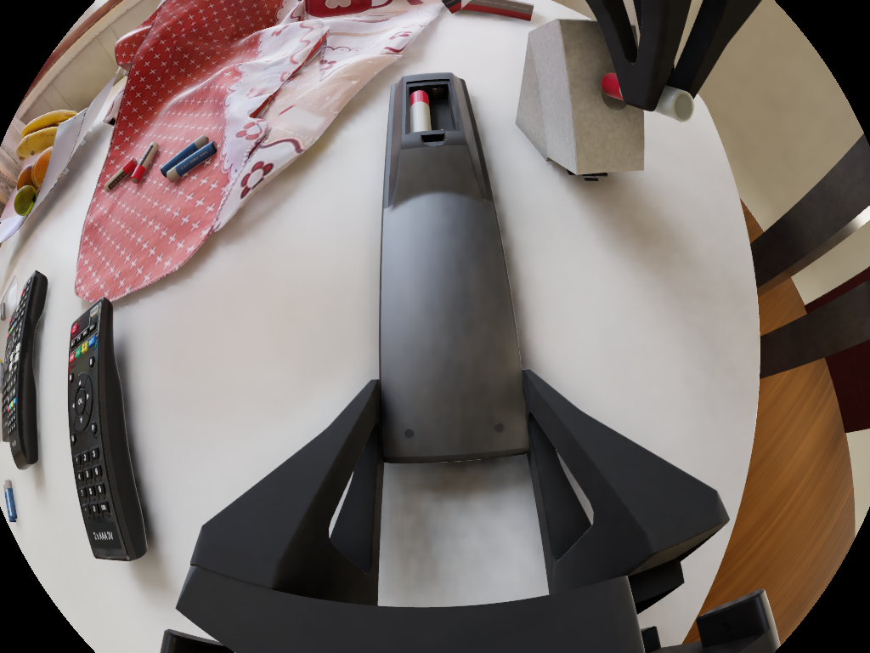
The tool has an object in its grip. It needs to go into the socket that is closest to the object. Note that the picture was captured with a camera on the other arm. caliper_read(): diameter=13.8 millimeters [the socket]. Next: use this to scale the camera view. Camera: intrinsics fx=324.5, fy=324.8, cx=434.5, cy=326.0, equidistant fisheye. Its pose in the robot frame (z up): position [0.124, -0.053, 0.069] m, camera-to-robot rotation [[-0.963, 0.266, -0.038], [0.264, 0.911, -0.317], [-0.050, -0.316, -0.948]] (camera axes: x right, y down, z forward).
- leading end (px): (610, 84)
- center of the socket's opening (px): (615, 94)
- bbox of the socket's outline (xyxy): [601, 78, 629, 110]
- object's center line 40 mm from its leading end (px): (675, 103)
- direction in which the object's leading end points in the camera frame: [-0.08, -0.71, 0.70]
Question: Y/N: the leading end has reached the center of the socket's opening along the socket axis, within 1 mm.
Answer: yes
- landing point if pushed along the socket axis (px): (608, 84)
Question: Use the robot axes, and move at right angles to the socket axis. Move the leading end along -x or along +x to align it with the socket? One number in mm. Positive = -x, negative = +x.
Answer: 3
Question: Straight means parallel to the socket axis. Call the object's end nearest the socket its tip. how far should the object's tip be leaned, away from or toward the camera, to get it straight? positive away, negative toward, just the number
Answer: +2°
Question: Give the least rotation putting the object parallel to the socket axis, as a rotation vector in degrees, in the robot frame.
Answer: [5, 0, -2]
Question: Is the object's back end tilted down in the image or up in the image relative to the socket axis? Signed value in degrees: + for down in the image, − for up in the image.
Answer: 5
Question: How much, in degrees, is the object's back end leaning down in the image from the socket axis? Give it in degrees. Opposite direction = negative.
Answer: 5
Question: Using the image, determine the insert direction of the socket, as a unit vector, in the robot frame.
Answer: [-0.17, -0.84, -0.51]
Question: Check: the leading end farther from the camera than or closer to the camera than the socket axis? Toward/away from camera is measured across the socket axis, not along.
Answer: closer
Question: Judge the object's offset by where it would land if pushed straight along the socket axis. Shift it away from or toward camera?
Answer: Away
